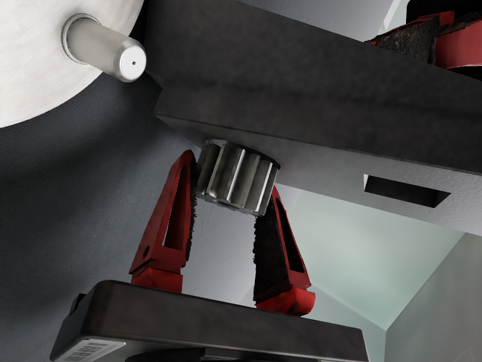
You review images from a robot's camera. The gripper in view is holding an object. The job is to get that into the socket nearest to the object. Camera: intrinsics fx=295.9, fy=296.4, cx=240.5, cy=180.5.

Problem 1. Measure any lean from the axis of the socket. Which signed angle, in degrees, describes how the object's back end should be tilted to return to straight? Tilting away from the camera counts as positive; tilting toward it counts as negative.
+3°
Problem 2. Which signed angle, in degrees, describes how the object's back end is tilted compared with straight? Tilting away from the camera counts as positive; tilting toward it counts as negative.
-3°
